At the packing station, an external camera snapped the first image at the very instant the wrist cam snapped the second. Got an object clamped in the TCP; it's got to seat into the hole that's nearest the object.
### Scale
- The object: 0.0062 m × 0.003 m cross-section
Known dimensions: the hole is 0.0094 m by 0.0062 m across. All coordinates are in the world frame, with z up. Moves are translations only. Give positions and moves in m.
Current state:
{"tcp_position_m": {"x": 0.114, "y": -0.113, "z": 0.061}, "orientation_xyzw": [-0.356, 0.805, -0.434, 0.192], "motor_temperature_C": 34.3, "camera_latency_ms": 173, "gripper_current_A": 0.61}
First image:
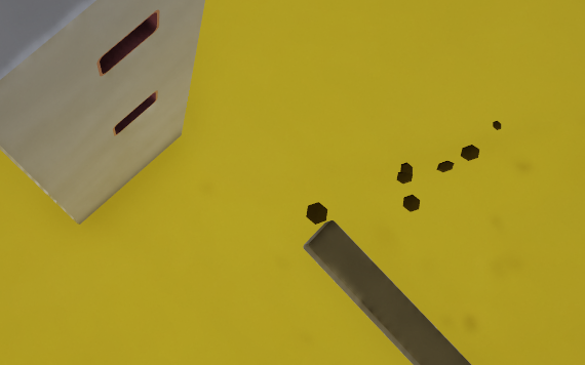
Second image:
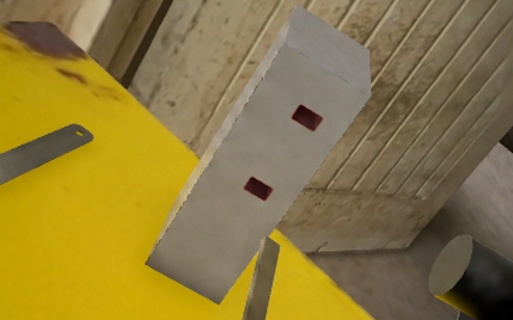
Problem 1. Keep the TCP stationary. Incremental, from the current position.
{"x": 0.000, "y": 0.000, "z": 0.000}
